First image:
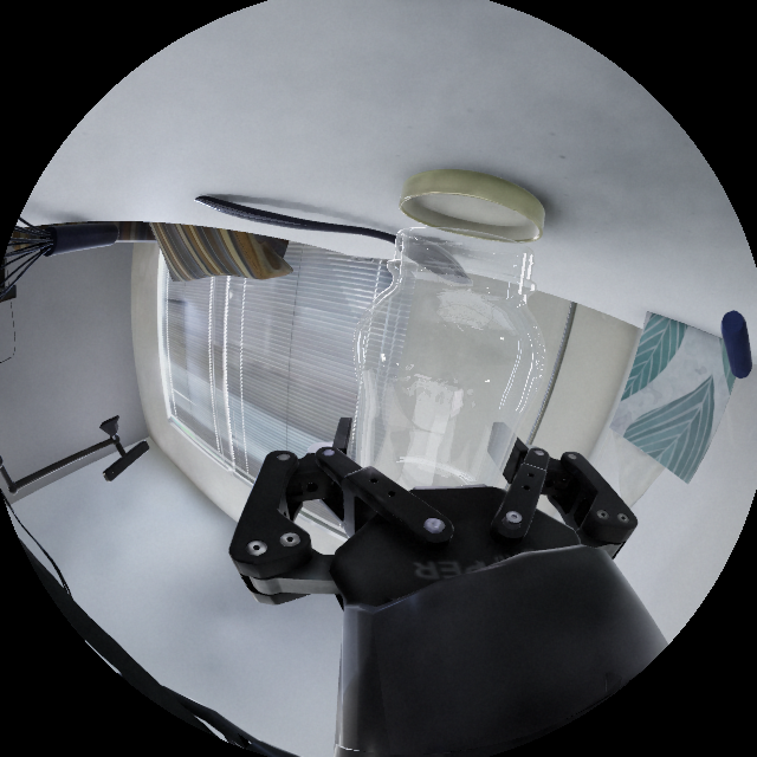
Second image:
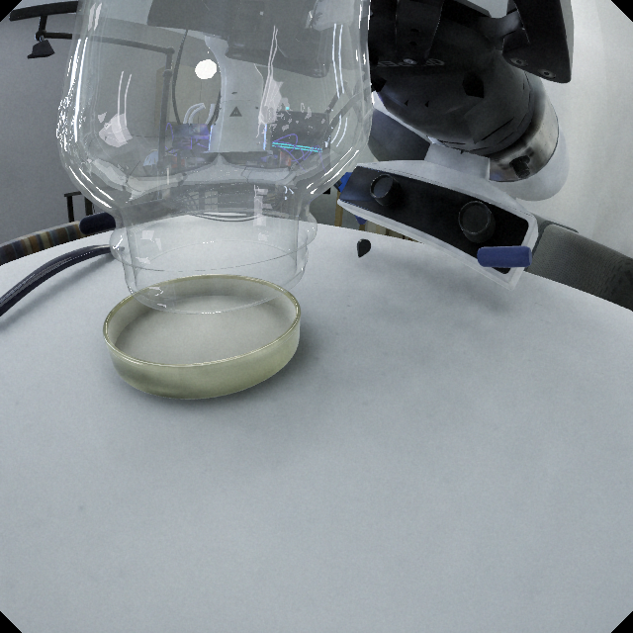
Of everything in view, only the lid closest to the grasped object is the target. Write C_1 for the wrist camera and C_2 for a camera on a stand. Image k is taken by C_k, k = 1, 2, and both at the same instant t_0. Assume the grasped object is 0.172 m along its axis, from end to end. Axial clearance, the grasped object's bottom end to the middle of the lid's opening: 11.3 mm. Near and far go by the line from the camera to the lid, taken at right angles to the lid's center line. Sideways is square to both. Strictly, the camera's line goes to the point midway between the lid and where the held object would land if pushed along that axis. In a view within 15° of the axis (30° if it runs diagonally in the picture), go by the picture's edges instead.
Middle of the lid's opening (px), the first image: x=470, y=221
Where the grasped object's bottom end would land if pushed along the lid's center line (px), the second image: x=217, y=299
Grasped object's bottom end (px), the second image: x=215, y=267
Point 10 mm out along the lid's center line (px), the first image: x=467, y=241
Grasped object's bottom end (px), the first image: x=465, y=240
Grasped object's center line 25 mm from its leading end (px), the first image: x=459, y=297
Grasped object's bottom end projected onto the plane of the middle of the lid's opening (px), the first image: x=469, y=216
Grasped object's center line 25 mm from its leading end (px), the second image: x=211, y=191
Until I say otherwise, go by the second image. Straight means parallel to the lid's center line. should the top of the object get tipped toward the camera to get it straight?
no
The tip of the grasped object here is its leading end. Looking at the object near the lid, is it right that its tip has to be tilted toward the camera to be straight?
Yes
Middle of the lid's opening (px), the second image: x=200, y=306
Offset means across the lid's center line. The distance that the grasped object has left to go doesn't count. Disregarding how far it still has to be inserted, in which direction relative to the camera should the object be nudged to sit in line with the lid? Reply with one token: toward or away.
toward
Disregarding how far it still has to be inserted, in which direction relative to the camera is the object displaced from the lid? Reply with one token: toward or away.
away
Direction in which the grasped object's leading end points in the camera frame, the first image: [0.07, -0.92, -0.39]
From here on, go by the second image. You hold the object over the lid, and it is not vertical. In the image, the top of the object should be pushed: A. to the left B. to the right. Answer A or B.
B
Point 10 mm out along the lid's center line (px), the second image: x=197, y=277
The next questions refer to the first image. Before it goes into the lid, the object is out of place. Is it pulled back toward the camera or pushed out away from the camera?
Pulled back
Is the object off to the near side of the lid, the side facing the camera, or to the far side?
near
